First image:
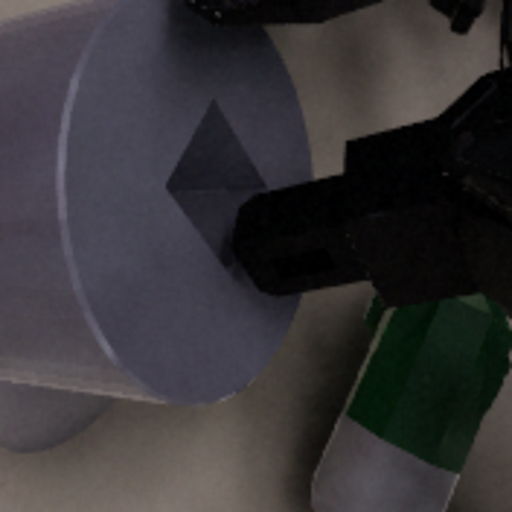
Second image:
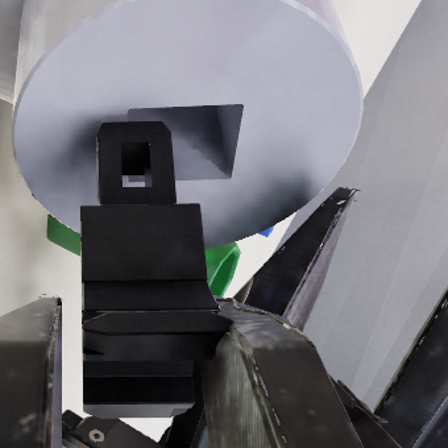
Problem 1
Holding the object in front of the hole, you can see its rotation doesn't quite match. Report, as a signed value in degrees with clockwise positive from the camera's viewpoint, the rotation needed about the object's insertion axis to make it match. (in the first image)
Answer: -2 degrees

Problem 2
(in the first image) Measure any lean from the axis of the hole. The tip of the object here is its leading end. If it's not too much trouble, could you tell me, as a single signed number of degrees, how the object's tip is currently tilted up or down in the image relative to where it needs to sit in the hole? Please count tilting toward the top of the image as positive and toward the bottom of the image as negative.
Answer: -10°

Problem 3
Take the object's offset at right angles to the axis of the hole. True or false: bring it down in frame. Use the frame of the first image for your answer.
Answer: False

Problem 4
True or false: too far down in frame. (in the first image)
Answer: True

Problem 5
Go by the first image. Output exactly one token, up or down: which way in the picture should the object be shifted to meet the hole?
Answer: up

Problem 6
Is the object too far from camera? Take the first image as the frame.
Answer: Yes

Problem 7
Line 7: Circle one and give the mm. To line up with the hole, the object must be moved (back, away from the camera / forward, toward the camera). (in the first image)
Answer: Forward, toward the camera, 3.9 mm

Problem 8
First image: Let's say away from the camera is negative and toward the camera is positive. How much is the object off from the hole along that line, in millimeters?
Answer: -3.9 mm

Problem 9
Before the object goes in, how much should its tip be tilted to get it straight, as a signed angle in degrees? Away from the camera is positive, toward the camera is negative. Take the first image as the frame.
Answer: +9°

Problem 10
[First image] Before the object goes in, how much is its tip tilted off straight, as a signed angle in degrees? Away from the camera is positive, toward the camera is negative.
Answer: -9°

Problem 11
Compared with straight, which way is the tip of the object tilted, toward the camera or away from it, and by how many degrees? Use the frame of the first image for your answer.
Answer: Toward the camera, 9°
